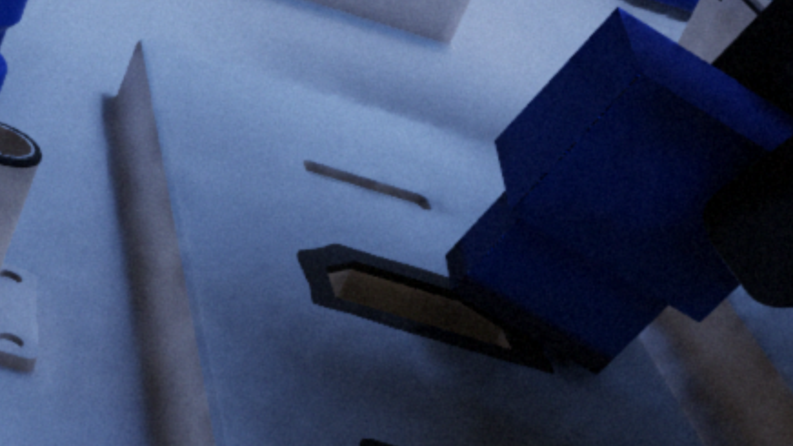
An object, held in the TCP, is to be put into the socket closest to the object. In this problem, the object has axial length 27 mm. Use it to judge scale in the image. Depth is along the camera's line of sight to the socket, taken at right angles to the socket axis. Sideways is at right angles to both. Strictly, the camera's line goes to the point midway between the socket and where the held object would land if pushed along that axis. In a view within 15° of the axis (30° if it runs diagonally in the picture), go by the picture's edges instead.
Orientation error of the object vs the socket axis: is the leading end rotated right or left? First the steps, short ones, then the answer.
Leading end at [519, 308]
20 mm back along its center line: [670, 154]
If it were straight, that would be at [616, 117]
The difference has a component of 64.4 px right
At about 11.84 px/mm, that's 64.4 / 11.84 = 5.4 mm
Its tail end leans asin(5.4 / 20) = 16° that way, so its leading end points left
So: Left

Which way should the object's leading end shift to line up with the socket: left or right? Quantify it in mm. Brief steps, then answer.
Leading end at [519, 308], socket at [418, 300]
Gap along the axis ≈ 3.0 mm
Pushed straight in, it lands at [505, 335]
Its miss has a component of 93.4 px right
Scale that way ≈ 10.97 px/mm
Offset = 93.4 / 10.97 = 8.5 mm
So: Left, 8.5 mm

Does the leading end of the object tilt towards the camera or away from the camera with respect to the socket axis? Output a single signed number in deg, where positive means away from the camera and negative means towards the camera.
4

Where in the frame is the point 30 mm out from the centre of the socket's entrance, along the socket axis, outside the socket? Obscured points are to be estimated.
[559, 9]

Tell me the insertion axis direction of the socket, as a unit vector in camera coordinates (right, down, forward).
[-0.29, 0.84, 0.46]

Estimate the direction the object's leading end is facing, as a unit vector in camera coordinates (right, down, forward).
[-0.49, 0.67, 0.56]

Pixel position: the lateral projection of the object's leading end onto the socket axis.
[432, 273]
